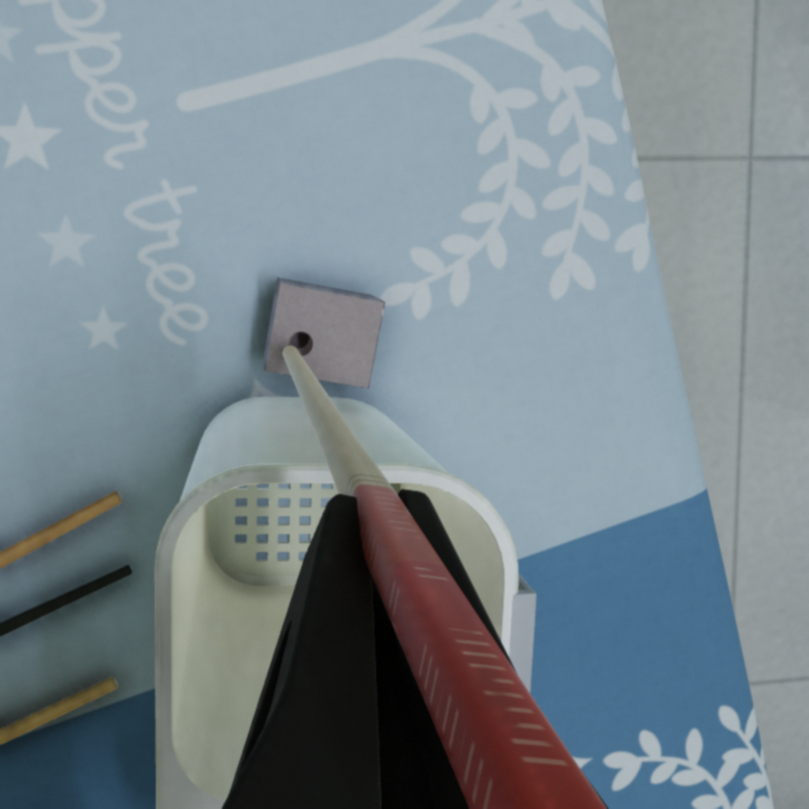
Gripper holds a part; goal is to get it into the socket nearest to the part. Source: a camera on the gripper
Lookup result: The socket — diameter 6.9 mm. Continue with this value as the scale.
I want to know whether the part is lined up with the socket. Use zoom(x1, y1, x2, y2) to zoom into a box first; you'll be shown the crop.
zoom(240, 290, 350, 400)
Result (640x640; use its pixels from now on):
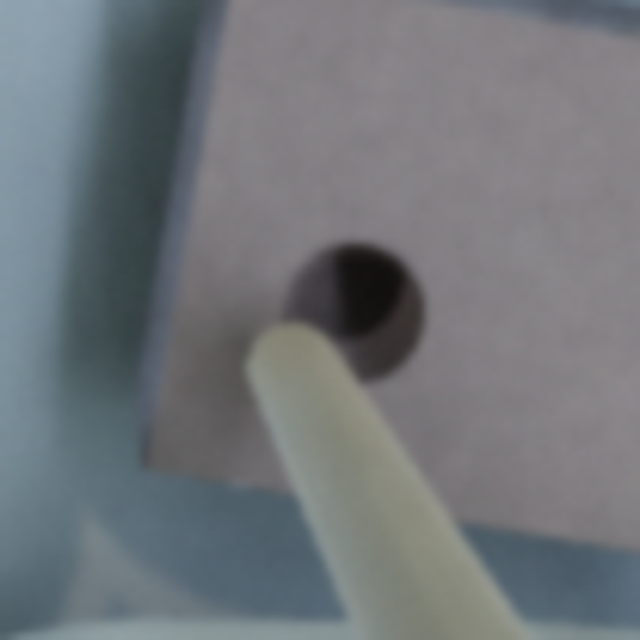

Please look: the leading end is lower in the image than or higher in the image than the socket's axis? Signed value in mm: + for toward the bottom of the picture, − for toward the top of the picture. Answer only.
+1

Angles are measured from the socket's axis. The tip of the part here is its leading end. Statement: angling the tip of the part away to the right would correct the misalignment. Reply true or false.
true

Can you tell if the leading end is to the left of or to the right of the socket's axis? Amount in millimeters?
Left, 3 mm

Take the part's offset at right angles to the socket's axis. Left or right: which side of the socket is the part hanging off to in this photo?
left

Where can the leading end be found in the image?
(292, 366)

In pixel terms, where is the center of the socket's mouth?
(353, 313)

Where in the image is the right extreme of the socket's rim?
(425, 312)

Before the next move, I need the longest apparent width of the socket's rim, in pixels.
143 px

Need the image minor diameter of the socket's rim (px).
139 px

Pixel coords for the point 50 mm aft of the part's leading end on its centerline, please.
(378, 525)

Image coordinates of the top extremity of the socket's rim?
(352, 243)

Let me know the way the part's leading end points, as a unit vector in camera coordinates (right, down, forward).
[-0.18, -0.17, 0.97]

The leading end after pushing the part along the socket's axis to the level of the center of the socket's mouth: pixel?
(285, 341)

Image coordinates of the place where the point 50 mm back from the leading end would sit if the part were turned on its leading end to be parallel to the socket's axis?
(340, 524)

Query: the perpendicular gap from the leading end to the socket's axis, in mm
4 mm
